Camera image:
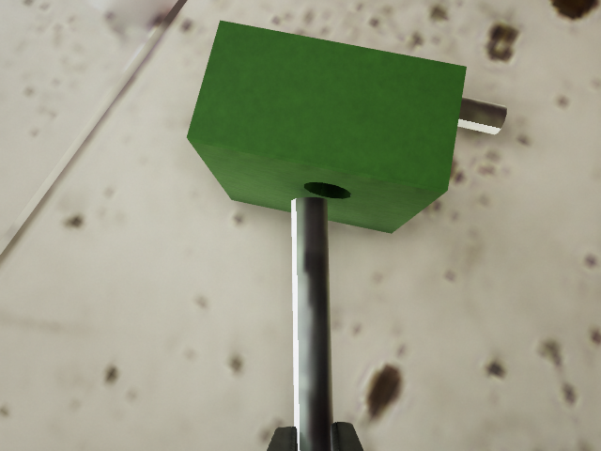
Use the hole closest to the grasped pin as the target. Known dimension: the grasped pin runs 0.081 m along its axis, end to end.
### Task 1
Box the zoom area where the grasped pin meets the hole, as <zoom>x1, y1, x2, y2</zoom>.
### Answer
<zoom>220, 140, 430, 350</zoom>
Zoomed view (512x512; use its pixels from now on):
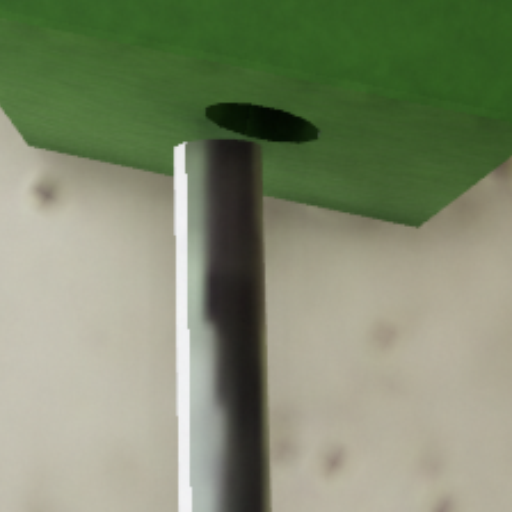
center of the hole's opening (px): (262, 123)
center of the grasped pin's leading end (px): (217, 149)
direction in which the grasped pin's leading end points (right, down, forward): [-0.02, -0.99, 0.17]
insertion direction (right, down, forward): [0.21, -0.96, 0.18]
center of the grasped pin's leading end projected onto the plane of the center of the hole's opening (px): (222, 128)
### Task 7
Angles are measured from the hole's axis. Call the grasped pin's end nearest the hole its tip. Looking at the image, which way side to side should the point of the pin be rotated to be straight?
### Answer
Right
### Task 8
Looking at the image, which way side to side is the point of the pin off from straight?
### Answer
Left
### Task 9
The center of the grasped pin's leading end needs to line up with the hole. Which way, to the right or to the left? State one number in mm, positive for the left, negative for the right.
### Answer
-3.8
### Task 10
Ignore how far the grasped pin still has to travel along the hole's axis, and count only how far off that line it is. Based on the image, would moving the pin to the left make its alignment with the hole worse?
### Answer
Yes
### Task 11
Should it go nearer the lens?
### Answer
Yes
